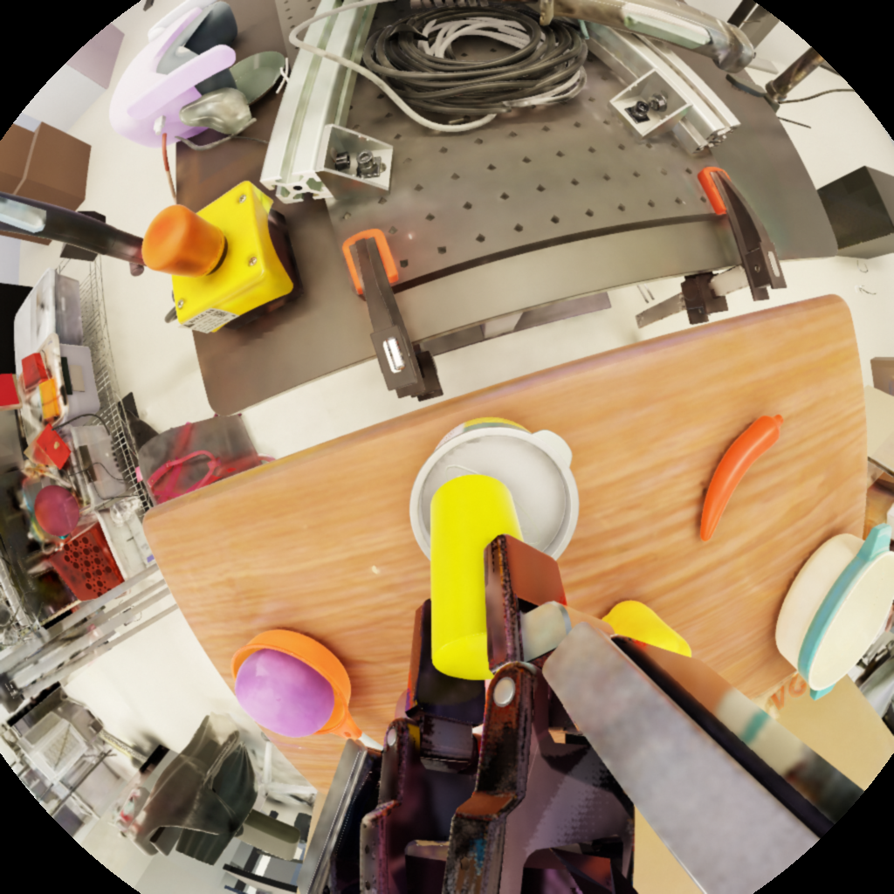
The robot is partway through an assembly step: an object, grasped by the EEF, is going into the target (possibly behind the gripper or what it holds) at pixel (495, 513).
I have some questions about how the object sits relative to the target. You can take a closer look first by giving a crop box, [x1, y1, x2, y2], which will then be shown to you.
[340, 320, 680, 660]
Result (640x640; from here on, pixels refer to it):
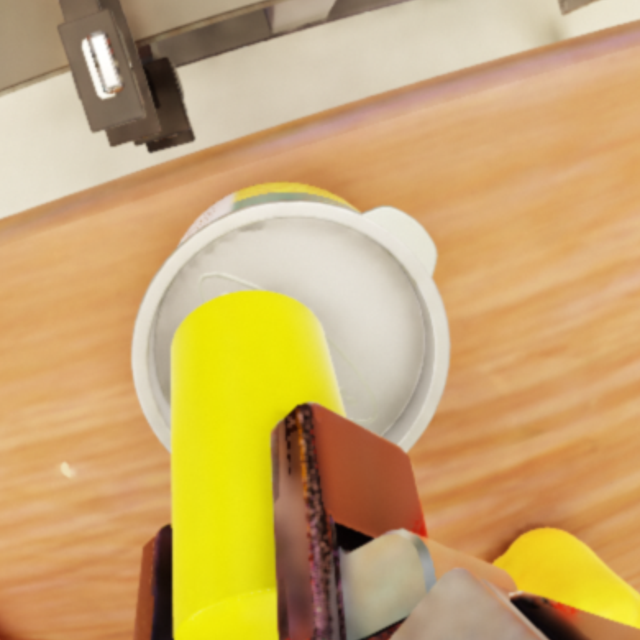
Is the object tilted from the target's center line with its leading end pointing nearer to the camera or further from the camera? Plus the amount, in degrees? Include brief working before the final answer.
If it were straight, the object would be seen about 18° from end-on
It's seen about 42° from end-on
Its rear end leans 42 - 18 = 24° further from the camera, so its leading end points nearer to the camera
Final answer: nearer, 24°
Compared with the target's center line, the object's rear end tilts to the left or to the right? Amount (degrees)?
right, 3°
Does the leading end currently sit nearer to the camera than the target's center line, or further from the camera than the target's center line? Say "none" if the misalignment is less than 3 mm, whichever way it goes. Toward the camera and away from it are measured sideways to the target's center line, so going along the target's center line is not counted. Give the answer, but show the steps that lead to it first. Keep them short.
Leading end at (248, 350), target at (292, 363)
Gap along the axis ≈ 6.8 mm
Pushed straight in, it lands at (248, 340)
Its miss has a component of 26.8 px nearer to the camera
Scale that way ≈ 4.7 px/mm
Offset = 26.8 / 4.7 = 5.7 mm
Final answer: nearer
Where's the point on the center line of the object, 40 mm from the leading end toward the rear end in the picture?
(270, 525)
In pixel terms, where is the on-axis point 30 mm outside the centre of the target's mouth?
(303, 423)
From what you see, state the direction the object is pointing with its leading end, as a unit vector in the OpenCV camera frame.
[-0.03, -0.54, 0.84]
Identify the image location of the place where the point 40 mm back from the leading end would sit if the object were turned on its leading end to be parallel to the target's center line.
(247, 441)
